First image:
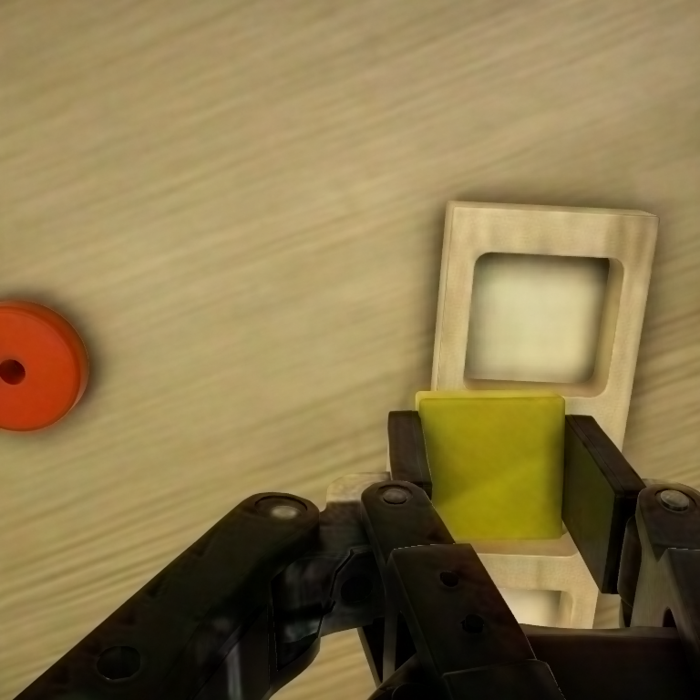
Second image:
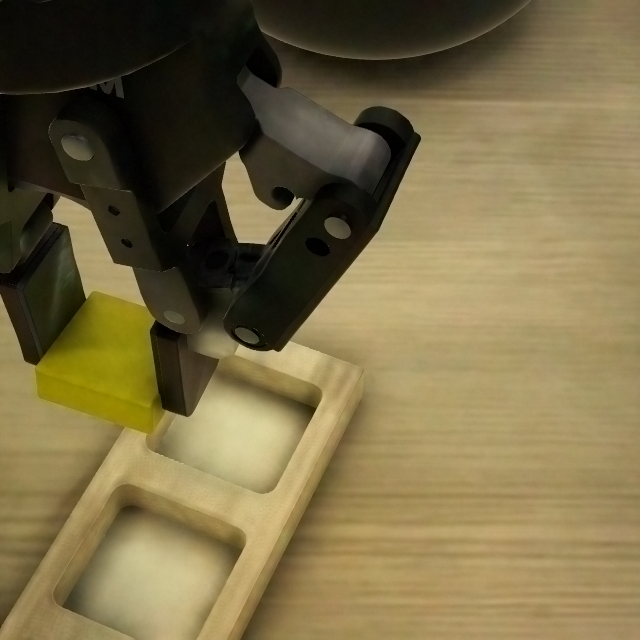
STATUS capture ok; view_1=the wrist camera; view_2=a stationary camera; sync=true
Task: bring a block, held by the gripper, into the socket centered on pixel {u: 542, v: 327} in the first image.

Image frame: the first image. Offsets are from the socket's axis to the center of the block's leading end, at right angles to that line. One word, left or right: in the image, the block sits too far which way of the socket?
left
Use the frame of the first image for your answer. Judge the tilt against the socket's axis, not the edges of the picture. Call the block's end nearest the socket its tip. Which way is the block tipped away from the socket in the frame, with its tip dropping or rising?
dropping
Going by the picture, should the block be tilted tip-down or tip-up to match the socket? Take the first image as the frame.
tip-up
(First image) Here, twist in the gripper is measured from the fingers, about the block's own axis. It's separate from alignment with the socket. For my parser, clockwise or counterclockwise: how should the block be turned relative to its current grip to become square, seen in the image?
clockwise
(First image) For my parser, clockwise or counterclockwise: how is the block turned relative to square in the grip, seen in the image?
counterclockwise
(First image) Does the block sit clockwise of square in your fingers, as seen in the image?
No
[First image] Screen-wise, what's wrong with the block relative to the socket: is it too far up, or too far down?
It's too far down on the screen.
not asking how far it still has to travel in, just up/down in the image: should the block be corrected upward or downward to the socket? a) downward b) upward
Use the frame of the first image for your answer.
b
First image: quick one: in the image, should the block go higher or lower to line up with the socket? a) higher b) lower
a
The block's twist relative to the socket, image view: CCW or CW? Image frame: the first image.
CCW
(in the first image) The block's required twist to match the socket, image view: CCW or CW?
CW
